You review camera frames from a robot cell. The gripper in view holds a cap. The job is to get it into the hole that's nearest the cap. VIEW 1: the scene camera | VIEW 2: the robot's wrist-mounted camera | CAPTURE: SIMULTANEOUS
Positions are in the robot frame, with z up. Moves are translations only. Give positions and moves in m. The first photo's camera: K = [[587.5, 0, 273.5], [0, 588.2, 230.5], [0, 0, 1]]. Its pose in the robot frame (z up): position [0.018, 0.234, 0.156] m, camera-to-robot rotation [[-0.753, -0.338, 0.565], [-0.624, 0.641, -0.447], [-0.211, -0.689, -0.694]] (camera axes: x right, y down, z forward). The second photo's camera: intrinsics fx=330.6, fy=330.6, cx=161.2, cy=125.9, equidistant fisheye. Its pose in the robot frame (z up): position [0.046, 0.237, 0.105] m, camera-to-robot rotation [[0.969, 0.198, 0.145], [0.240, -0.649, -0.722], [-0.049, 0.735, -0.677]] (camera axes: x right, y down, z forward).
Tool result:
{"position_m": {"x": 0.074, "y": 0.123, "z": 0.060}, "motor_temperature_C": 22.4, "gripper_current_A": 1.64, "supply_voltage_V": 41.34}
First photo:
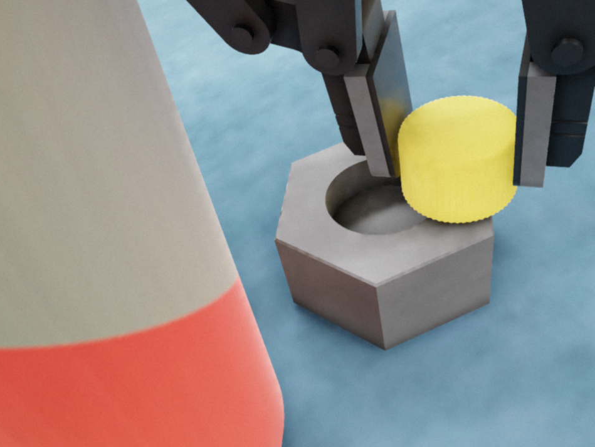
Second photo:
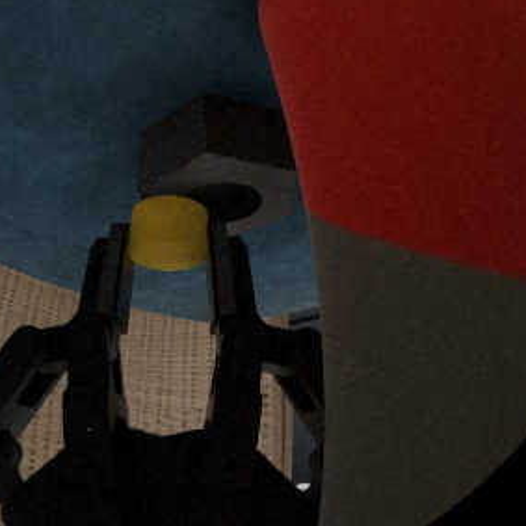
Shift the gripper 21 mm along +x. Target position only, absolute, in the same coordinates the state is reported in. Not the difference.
{"x": 0.095, "y": 0.123, "z": 0.060}

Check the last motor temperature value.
22.4 C
